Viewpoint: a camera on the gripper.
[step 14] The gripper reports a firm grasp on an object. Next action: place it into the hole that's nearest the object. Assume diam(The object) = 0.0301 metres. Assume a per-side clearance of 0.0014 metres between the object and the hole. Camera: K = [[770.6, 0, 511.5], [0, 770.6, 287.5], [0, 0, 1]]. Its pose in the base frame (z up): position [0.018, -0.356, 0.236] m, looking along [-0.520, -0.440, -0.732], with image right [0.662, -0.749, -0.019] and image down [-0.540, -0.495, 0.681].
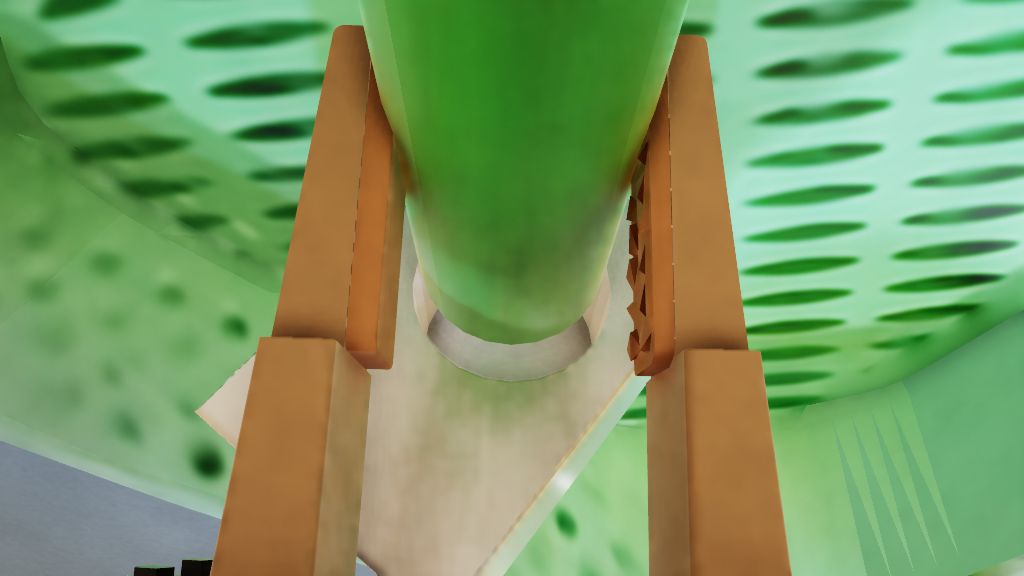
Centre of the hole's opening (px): (512, 287)
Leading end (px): (512, 257)
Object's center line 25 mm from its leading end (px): (515, 179)
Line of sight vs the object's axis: 25 degrees
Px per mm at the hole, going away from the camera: 5.3
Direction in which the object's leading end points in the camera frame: [-0.01, 0.39, 0.92]
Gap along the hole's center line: 4 mm
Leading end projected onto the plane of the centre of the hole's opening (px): (511, 268)
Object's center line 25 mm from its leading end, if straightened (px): (517, 167)
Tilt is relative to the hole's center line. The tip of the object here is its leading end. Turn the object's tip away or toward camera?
toward
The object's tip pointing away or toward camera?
away
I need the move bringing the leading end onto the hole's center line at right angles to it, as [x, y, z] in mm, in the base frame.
[-0.9, -0.9, 3.5]
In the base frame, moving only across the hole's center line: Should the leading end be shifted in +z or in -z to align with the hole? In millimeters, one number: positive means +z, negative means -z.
3
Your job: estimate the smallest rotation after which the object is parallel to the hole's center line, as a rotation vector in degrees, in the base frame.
[-3, 3, 0]
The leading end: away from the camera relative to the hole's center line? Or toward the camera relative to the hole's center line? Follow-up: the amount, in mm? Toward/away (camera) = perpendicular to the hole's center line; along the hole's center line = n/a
Away, 4 mm
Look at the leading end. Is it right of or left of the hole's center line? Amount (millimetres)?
0 mm
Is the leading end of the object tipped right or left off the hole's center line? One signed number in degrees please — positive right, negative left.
0
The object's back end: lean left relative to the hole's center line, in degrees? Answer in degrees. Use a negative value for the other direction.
0
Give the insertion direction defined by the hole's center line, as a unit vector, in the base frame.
[-0.72, -0.60, -0.35]
